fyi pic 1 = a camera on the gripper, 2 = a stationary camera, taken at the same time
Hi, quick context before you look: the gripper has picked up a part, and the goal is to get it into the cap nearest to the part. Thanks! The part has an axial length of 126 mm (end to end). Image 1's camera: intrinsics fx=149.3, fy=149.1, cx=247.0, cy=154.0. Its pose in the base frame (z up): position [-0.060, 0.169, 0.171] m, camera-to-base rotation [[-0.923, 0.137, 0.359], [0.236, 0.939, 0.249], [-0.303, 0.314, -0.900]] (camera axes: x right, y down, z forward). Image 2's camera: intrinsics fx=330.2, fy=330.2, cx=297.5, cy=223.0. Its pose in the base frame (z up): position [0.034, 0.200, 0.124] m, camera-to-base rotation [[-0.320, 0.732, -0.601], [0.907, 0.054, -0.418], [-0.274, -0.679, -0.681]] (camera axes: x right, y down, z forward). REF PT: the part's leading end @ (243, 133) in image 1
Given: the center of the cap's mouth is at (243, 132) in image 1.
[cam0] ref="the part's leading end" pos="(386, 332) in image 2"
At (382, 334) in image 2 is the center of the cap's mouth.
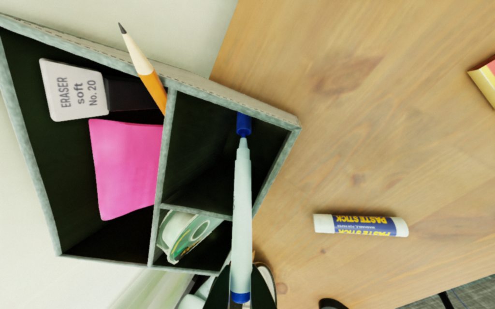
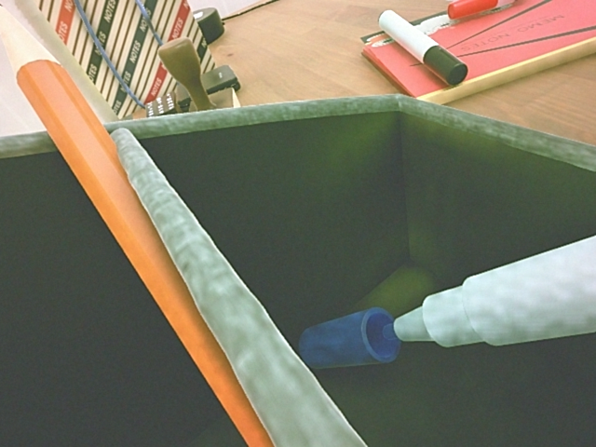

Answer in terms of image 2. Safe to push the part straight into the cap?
Yes. It's lined up and straight, so slide it straight in.
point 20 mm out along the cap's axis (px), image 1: (243, 150)
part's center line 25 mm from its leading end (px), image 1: (243, 157)
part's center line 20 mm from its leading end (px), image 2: (447, 318)
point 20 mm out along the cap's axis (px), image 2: (442, 322)
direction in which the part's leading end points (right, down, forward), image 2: [-0.52, 0.41, 0.75]
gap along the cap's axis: 1.9 mm
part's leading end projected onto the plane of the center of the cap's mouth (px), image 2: (381, 333)
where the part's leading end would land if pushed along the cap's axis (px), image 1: (243, 132)
